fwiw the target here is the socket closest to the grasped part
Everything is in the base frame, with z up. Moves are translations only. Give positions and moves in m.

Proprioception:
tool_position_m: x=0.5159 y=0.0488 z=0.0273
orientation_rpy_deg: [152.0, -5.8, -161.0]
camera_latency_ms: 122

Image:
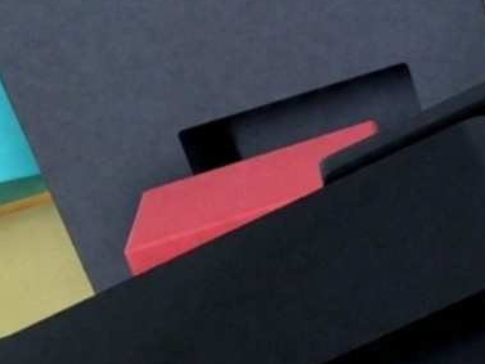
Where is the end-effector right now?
x=0.5159 y=0.0488 z=0.0273
